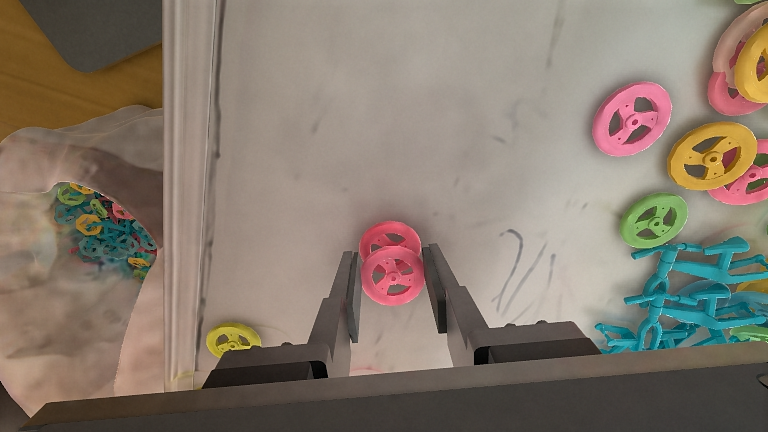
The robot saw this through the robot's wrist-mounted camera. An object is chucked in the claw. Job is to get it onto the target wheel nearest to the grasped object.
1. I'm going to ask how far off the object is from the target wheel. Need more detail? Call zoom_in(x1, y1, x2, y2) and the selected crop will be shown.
zoom_in(340, 180, 470, 310)
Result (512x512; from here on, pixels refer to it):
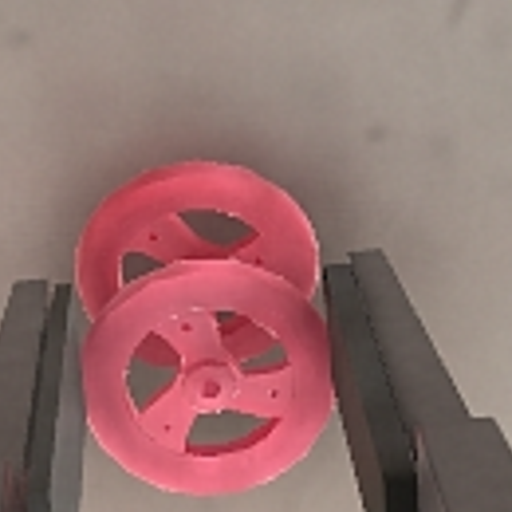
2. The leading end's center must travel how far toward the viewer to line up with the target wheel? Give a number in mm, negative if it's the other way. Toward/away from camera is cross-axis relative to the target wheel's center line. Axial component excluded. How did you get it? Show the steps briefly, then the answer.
Leading end at [207, 368], target wheel at [197, 281]
Gap along the axis ≈ 10.7 mm
Pushed straight on, it lands at [203, 314]
Its miss has a component of 33.5 px away from the viewer
Scale that way ≈ 6.52 px/mm
Offset = 33.5 / 6.52 = 5.1 mm
Answer: 5.1
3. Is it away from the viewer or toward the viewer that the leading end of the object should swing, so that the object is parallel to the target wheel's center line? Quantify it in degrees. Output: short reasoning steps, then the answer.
If it were straight, the object would be seen about 39° from end-on
It's seen about 29° from end-on
Its tail end leans 39 - 29 = 10° toward the viewer, so its leading end points away from the viewer
Answer: 10° toward
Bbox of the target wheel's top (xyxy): [79, 179, 318, 375]
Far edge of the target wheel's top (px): [205, 376]
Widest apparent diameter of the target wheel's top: 240 px
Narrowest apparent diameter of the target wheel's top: 196 px
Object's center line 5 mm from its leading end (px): [209, 389]
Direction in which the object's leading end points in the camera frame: [-0.02, -0.34, 0.94]
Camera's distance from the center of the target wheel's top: 17.0 cm
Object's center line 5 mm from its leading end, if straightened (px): [209, 395]
